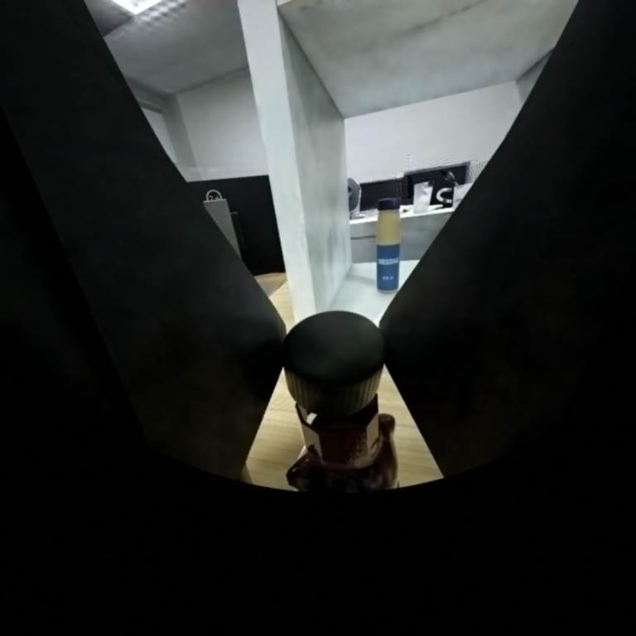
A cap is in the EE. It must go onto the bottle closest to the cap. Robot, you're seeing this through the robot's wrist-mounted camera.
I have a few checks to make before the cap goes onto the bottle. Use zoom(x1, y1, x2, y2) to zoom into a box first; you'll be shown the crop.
zoom(250, 280, 470, 500)
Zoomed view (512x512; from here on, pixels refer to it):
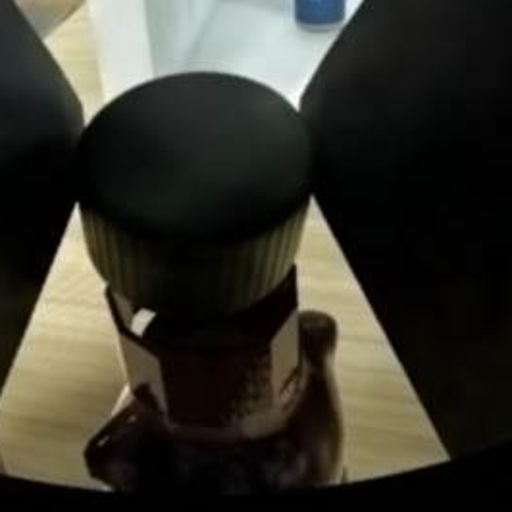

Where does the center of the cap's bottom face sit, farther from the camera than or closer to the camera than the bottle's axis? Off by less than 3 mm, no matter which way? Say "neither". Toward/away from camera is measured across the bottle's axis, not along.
farther

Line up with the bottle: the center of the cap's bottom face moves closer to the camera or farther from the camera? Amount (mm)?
closer, 6 mm

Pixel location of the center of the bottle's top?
(199, 278)

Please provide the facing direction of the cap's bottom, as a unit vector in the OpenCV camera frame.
[0.05, 0.74, 0.67]

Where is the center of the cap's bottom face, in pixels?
(192, 215)

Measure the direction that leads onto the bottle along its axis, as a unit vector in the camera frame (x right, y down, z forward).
[0.11, 0.89, 0.44]

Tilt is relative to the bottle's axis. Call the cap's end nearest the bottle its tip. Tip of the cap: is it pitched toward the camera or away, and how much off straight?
Away, 16°

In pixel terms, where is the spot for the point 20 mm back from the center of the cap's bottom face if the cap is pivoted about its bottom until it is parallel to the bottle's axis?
(181, 118)

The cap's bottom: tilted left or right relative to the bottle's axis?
left

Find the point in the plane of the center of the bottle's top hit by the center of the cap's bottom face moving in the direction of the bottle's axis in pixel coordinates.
(196, 255)

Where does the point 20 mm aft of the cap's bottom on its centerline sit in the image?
(191, 139)
